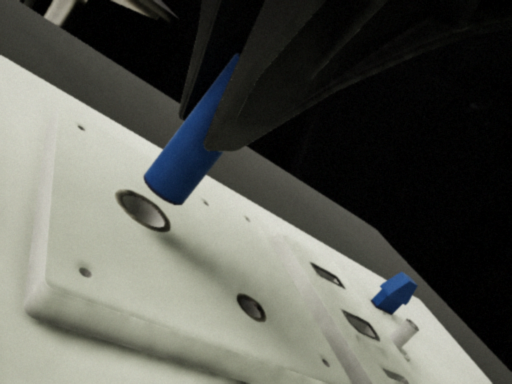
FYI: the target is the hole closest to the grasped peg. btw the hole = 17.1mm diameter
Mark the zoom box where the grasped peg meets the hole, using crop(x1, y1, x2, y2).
crop(80, 100, 250, 270)
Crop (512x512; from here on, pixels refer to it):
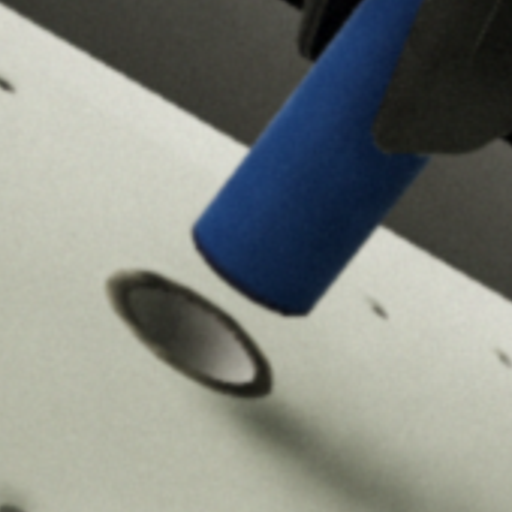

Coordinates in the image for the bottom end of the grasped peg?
(249, 271)

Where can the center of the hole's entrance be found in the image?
(194, 332)

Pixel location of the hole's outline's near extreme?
(175, 356)

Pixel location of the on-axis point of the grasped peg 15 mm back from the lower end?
(332, 166)

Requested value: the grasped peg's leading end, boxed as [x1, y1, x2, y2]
[188, 224, 309, 320]

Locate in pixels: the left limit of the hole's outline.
(131, 287)

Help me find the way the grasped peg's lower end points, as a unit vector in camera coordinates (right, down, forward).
[-0.62, 0.75, 0.22]

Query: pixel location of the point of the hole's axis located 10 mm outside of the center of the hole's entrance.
(244, 266)

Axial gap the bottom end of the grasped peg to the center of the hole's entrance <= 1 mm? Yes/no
no

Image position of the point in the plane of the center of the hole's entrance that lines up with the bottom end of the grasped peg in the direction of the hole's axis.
(185, 355)

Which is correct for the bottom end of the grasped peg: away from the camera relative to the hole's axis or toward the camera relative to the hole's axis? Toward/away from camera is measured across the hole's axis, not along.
toward

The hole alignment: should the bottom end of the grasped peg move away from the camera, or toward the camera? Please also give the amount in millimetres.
6.7 mm away
